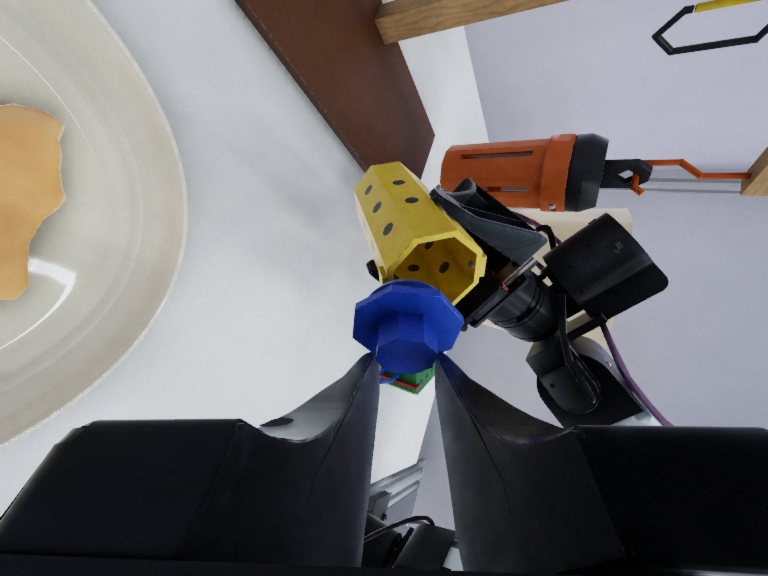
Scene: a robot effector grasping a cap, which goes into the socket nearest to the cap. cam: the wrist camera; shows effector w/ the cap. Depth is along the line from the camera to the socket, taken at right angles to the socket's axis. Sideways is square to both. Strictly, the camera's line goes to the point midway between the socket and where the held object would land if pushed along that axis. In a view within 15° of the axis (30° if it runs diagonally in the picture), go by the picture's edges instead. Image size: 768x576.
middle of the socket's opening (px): x=435, y=277
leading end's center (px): x=406, y=305
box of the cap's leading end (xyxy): [367, 277, 444, 329]
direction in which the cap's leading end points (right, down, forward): [0.05, -0.69, 0.72]
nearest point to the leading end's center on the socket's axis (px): x=439, y=284
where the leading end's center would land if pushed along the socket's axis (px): x=402, y=297
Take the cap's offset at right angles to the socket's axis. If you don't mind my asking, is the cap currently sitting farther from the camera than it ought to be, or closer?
farther
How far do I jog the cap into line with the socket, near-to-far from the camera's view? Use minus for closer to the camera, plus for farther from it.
-2.3 mm
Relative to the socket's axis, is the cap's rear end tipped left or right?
left
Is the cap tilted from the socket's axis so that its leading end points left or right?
right
